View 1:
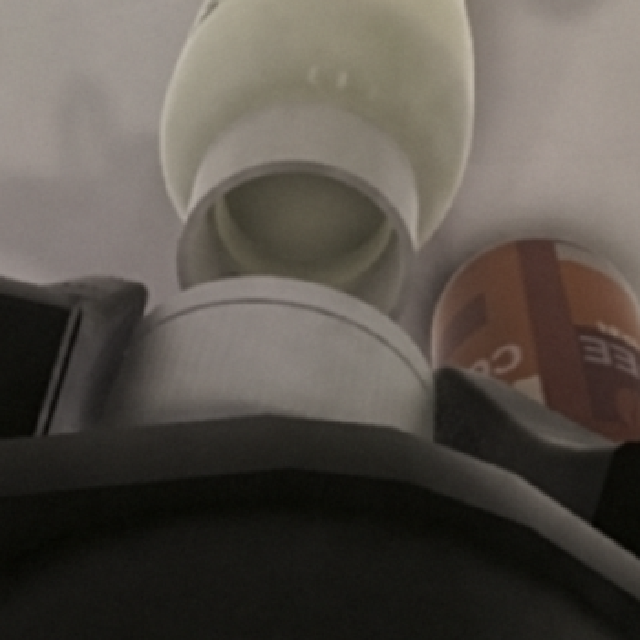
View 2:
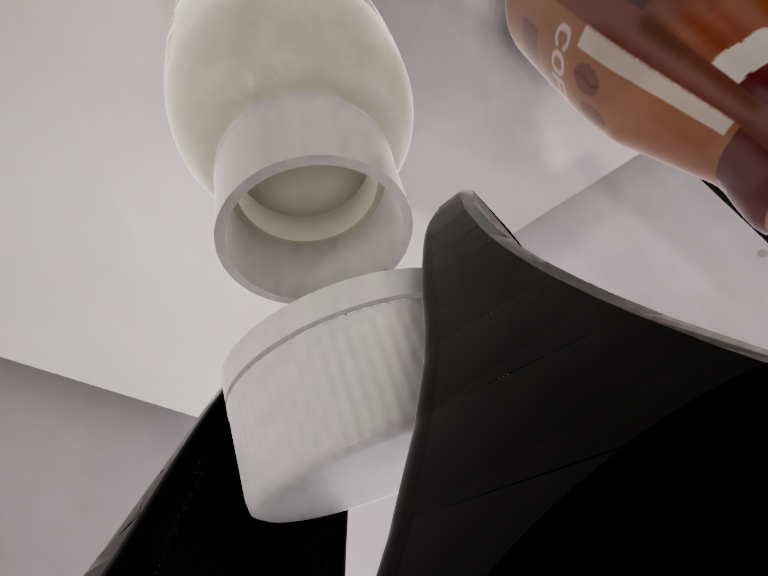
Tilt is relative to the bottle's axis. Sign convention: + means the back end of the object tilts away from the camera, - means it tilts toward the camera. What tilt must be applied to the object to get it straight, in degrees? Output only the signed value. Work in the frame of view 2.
-9.4

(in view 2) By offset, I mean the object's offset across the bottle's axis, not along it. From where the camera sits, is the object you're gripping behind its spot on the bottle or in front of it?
Behind

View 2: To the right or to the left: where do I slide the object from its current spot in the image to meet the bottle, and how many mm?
To the left, 3.3 mm

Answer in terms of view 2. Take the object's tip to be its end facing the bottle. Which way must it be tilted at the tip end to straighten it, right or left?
right
